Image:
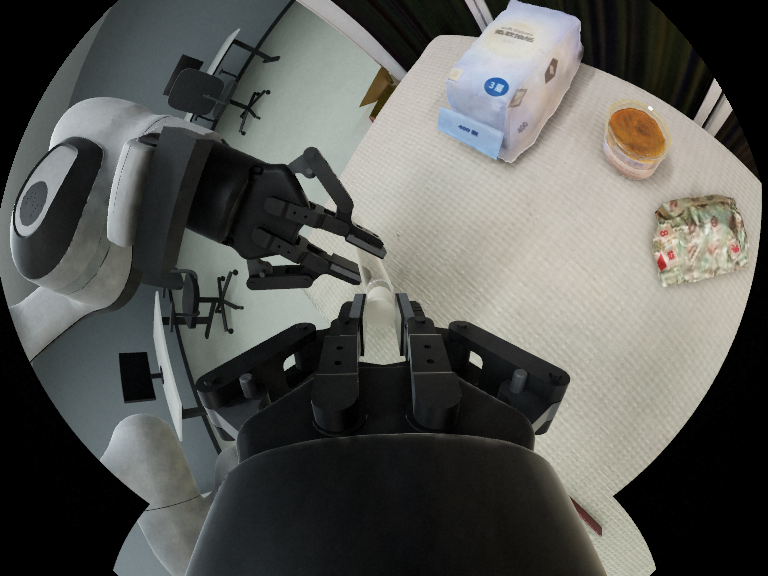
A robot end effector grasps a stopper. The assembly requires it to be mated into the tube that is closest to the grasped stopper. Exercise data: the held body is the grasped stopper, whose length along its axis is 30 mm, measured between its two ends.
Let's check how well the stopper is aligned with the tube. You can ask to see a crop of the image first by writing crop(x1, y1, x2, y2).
crop(350, 260, 450, 360)
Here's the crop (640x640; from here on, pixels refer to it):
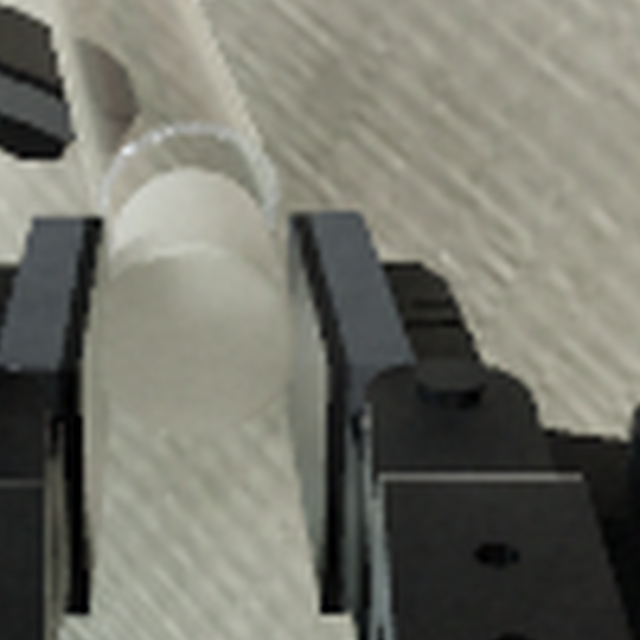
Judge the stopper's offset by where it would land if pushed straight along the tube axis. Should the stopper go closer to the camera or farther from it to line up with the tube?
Closer
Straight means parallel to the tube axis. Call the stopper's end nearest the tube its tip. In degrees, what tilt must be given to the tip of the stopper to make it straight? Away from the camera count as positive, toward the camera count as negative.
-13°
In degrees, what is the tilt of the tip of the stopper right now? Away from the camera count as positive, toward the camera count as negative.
+13°
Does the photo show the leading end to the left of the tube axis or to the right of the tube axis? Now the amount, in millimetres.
1 mm left
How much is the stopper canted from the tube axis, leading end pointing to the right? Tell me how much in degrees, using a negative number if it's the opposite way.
+5
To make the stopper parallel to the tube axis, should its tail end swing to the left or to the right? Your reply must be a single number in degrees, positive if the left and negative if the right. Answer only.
-5
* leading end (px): (191, 238)
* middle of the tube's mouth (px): (188, 207)
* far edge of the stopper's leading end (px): (212, 306)
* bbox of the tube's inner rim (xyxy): [108, 136, 267, 276]
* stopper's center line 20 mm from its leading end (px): (193, 306)
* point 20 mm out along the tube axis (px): (222, 305)
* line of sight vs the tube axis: 31°
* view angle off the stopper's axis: 19°
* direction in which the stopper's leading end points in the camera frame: [-0.03, -0.30, 0.95]
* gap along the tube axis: 4 mm
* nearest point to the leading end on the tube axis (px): (194, 225)
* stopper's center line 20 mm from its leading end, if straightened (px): (224, 340)
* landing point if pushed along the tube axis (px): (185, 220)
